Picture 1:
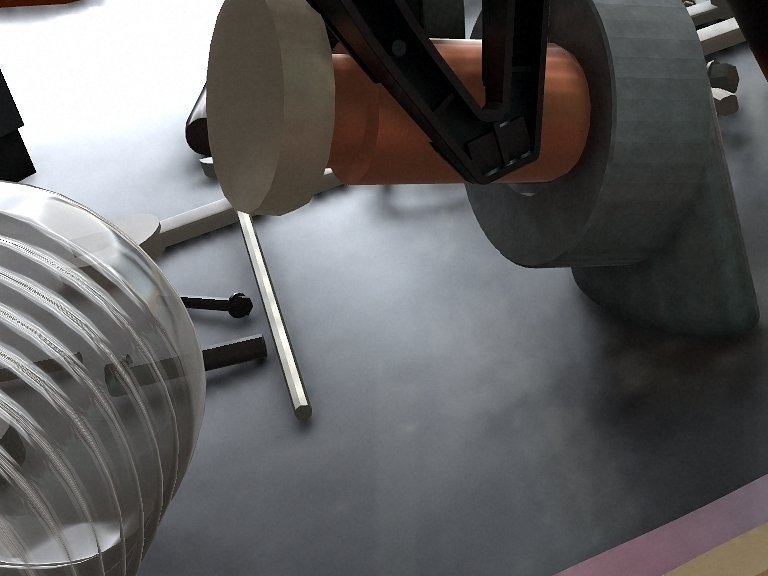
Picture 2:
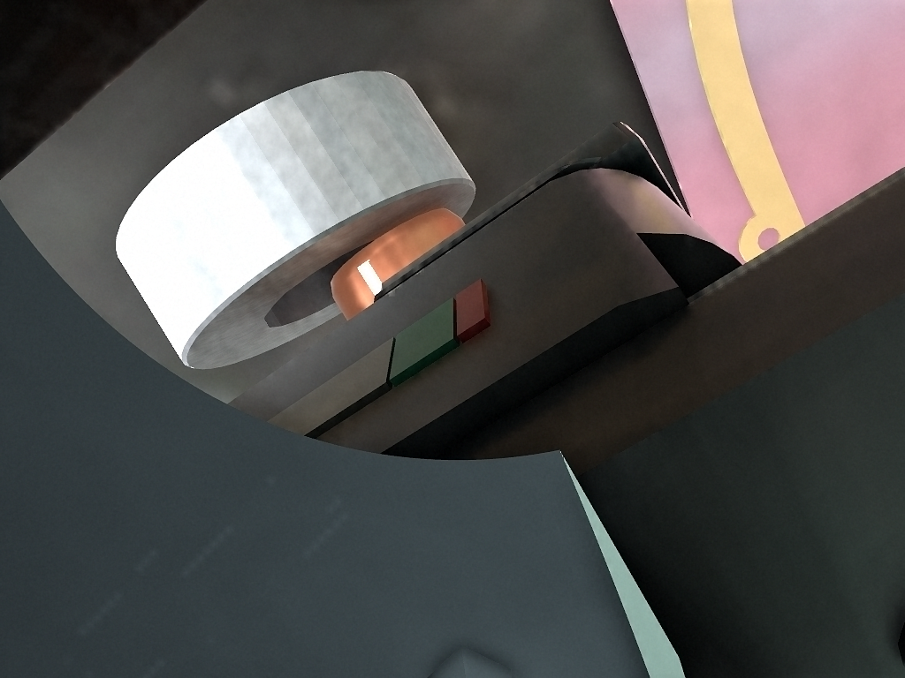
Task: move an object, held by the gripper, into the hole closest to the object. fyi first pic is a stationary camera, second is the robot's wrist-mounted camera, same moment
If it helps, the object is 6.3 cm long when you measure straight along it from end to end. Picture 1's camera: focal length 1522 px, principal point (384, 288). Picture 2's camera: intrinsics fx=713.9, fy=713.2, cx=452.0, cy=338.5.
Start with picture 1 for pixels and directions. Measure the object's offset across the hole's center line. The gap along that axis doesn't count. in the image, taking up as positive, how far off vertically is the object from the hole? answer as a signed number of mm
+0.9 mm
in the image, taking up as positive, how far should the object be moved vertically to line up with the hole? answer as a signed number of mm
-0.9 mm
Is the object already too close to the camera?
Yes
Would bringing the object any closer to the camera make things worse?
Yes
